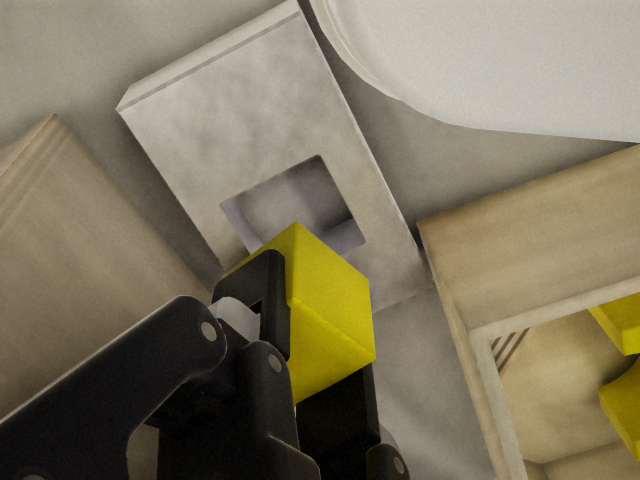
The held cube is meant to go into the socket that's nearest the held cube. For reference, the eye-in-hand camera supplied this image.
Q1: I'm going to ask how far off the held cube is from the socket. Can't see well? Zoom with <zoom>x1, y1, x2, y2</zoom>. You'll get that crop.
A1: <zoom>130, 100, 500, 470</zoom>
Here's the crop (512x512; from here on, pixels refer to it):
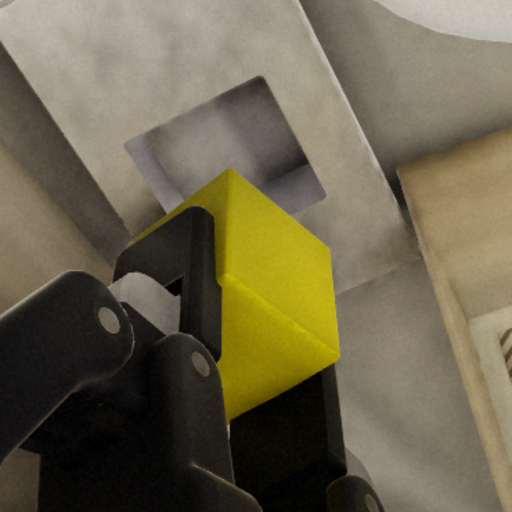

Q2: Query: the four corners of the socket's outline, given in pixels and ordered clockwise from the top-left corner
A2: [121, 143], [262, 73], [328, 197], [196, 259]

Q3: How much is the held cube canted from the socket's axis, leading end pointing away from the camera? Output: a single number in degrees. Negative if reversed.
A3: -10.8

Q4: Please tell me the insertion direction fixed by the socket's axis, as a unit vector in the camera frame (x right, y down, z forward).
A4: [-0.08, -0.48, 0.88]

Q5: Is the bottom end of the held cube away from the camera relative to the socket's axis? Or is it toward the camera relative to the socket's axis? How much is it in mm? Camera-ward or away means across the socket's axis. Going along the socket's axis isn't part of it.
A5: 13 mm away

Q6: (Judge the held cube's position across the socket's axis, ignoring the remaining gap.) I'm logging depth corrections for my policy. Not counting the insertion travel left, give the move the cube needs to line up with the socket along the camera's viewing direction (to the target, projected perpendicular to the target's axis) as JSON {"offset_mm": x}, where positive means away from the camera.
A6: {"offset_mm": -13}

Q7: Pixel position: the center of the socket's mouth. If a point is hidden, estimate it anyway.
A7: [227, 171]

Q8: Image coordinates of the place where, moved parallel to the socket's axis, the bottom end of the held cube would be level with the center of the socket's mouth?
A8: [226, 227]

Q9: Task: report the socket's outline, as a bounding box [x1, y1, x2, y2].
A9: [121, 73, 328, 259]

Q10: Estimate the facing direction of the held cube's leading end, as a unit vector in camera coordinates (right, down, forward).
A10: [-0.01, -0.64, 0.77]

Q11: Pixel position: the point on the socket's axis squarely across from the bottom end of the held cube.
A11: [229, 187]

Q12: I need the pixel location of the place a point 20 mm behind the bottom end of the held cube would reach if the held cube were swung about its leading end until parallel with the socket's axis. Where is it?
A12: [233, 301]

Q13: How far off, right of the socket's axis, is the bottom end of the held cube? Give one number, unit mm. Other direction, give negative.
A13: -1

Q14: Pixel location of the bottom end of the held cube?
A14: [228, 245]

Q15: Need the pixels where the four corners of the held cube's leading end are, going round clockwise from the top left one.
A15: [124, 243], [229, 163], [331, 247], [227, 316]

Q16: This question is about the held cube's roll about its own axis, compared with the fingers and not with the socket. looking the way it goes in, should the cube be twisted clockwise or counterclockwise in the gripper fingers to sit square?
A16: clockwise

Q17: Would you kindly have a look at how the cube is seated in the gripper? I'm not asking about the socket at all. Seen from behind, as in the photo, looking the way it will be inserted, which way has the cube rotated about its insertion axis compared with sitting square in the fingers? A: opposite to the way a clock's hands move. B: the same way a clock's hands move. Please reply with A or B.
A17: A

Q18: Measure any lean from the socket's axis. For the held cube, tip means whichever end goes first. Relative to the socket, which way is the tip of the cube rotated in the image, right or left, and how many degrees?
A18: Right, 4.7 degrees

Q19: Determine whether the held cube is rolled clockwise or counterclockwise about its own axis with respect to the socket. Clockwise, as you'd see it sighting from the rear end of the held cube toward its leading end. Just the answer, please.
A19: counterclockwise

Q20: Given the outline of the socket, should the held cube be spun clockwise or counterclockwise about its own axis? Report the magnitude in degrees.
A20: 17.2° clockwise

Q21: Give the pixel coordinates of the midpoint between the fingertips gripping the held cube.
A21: [224, 291]
